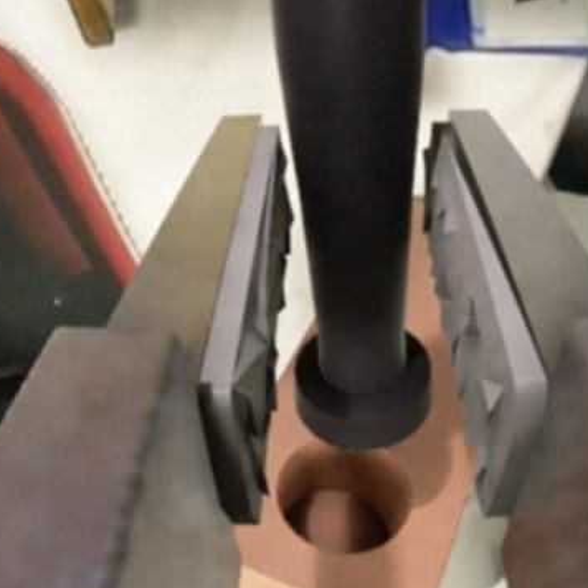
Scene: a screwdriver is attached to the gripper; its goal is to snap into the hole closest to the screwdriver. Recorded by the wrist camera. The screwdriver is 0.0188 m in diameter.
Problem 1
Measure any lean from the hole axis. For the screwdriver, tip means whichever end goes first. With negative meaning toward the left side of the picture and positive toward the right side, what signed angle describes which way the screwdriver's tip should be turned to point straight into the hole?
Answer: -9°
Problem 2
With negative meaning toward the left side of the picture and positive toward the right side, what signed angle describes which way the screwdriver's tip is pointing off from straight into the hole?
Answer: +9°
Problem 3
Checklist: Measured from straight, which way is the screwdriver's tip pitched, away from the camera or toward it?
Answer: The tip is pitched 2° toward the camera.
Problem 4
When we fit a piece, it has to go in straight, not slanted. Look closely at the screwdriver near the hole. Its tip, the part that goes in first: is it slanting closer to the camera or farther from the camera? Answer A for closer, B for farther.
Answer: A
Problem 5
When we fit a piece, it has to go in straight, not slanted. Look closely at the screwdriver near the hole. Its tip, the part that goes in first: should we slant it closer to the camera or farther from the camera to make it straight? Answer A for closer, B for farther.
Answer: B
